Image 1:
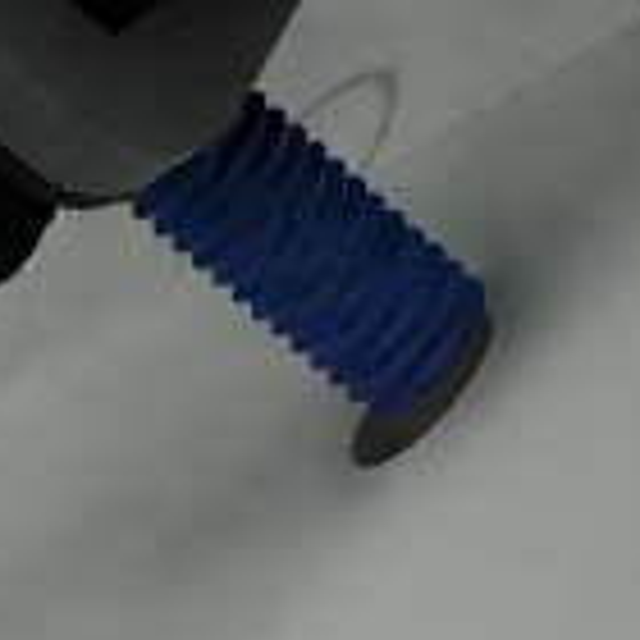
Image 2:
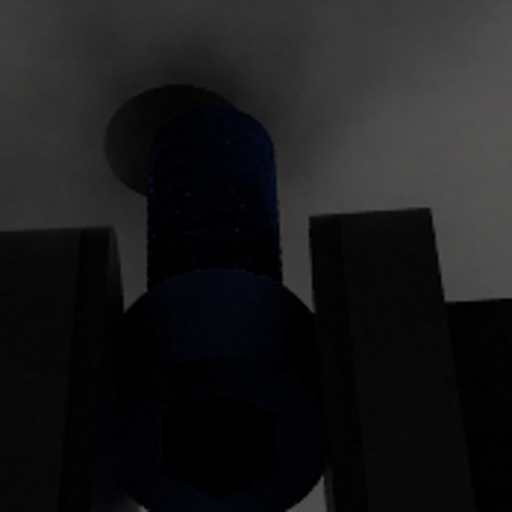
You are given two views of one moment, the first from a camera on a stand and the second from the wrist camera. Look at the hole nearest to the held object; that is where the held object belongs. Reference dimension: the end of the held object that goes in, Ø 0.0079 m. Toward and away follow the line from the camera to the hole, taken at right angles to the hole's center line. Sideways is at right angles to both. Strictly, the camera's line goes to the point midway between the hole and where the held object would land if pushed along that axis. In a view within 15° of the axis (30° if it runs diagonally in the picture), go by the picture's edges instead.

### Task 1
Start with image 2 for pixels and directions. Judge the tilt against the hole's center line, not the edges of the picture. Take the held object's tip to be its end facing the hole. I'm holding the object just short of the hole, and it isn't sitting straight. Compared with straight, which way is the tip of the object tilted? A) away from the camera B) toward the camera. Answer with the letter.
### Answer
A

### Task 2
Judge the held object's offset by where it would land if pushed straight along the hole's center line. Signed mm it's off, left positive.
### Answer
-2.1 mm

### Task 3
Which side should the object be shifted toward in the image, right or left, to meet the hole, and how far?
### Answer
Left, 2.1 mm

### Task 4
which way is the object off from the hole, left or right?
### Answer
right
